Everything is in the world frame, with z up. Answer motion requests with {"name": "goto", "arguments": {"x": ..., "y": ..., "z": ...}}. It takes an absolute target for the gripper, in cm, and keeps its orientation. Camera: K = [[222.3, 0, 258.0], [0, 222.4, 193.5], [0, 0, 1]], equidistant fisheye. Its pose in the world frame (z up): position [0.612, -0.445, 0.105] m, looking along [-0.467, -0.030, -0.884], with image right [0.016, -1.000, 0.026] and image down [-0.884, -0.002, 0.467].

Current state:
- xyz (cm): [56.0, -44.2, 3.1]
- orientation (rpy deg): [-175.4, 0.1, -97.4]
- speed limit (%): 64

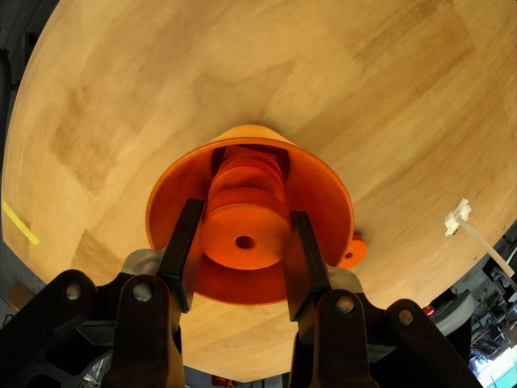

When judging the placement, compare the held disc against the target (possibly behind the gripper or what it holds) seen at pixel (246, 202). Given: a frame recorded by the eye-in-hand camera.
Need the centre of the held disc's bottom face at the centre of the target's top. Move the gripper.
{"name": "goto", "arguments": {"x": 56.0, "y": -44.2, "z": 1.4}}
